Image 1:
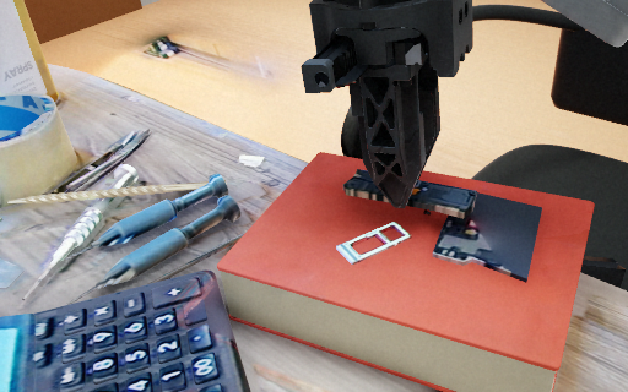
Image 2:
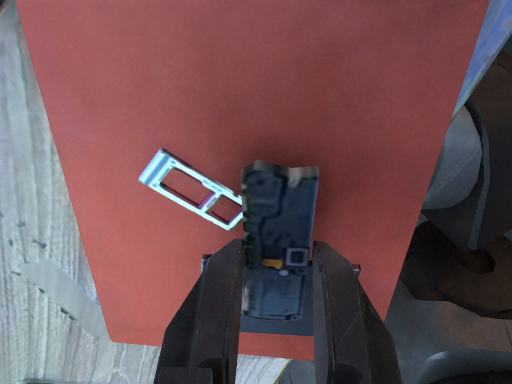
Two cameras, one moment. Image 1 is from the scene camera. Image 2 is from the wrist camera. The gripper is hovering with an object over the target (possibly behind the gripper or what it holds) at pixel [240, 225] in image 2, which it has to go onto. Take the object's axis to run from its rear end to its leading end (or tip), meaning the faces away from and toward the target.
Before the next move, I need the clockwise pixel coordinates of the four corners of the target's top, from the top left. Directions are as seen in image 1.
x=317, y=149, x=595, y=200, x=564, y=371, x=214, y=266
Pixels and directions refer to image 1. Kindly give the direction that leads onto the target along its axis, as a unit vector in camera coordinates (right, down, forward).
[0.08, 0.81, 0.58]
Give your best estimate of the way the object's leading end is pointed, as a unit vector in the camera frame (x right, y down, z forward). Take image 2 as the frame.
[0.05, -0.64, 0.76]
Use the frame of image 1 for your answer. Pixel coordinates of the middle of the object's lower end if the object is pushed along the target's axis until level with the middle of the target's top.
x=408, y=217
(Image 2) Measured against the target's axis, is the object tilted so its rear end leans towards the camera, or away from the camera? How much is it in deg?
0.0°
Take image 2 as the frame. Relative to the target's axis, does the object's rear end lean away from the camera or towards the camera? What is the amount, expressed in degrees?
0.0°
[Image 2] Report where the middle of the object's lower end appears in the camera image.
x=275, y=247
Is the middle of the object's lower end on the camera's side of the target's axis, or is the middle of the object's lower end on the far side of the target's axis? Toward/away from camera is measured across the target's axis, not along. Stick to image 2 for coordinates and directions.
Camera's side
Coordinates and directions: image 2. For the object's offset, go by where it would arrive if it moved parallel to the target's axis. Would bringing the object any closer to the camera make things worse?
Yes
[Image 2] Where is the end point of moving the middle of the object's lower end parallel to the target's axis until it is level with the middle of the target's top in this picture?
x=277, y=216
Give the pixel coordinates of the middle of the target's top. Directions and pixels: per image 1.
x=410, y=232
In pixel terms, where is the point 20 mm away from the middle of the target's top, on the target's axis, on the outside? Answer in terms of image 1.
x=410, y=201
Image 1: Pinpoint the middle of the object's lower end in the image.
x=408, y=195
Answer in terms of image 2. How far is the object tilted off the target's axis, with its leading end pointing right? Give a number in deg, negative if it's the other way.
-1.4
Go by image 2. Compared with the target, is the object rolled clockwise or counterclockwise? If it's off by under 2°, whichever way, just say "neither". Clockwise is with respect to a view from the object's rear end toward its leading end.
neither
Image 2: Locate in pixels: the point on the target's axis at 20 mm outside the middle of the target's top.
x=234, y=270
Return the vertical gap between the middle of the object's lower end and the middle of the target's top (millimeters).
14 mm
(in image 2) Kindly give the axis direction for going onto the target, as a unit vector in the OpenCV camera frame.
[0.08, -0.64, 0.76]
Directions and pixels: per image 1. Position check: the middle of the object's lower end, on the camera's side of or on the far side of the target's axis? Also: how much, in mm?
Far side, 13 mm
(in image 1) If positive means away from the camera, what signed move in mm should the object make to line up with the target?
-13 mm
